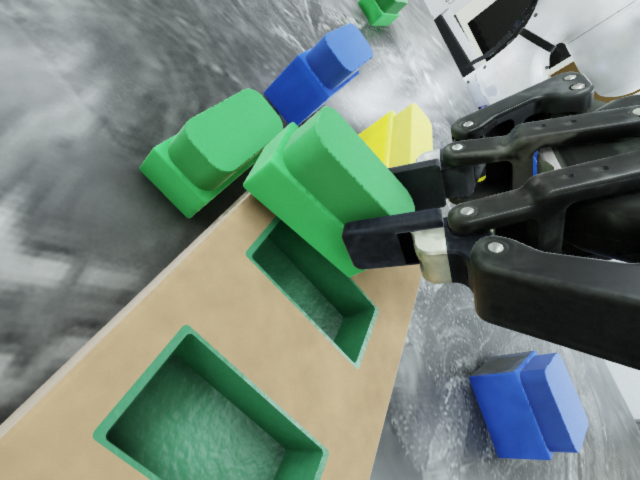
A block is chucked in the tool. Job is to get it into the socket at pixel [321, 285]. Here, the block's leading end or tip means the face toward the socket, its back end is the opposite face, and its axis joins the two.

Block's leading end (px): (308, 212)
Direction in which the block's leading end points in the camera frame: [-0.70, 0.40, 0.59]
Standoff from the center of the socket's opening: 4.0 mm
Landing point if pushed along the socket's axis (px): (302, 216)
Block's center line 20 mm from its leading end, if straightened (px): (340, 192)
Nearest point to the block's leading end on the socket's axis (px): (327, 283)

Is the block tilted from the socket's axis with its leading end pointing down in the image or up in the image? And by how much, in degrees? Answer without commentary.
1.4 degrees down

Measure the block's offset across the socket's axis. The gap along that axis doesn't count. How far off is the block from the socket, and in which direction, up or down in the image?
31.1 mm up

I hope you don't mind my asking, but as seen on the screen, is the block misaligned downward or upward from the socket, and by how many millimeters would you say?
Upward, 31.1 mm

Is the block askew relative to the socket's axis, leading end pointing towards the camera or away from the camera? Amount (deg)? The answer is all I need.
4.4 degrees towards

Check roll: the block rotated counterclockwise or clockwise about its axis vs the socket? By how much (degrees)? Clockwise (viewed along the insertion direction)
11.1 degrees counterclockwise

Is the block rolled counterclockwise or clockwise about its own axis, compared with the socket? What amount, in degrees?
11.1 degrees counterclockwise
